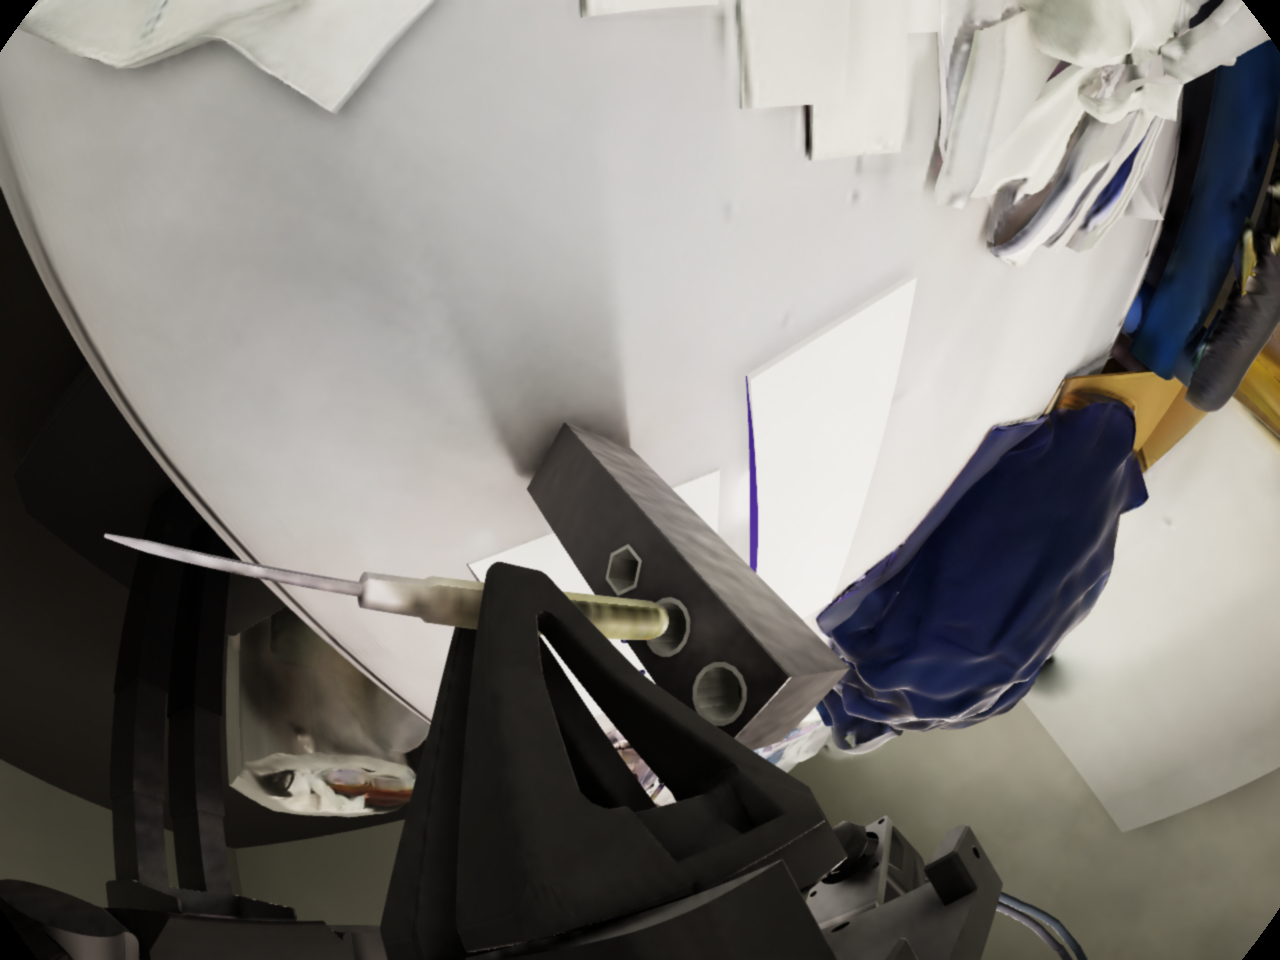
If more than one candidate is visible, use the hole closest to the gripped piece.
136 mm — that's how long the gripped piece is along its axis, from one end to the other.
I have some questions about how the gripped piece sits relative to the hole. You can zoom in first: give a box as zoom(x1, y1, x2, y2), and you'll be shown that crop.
zoom(530, 530, 750, 750)
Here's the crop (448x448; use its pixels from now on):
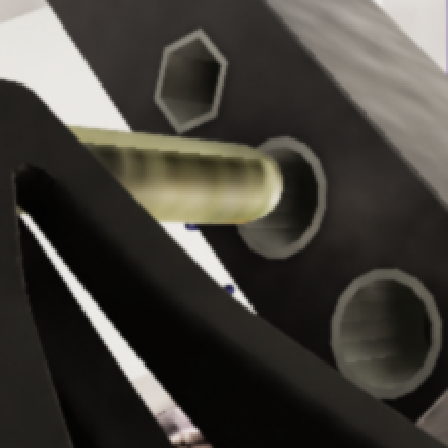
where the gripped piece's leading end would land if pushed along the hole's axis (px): [289, 187]

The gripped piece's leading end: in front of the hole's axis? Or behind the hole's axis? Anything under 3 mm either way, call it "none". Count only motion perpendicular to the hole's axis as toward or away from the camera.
none

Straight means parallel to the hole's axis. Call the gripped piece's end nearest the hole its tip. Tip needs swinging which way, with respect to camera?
Toward the camera.

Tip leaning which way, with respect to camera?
Away from the camera.
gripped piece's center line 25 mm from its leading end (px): [136, 177]
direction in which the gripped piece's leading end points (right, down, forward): [0.66, 0.24, 0.71]
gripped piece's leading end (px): [263, 185]
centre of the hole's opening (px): [277, 197]
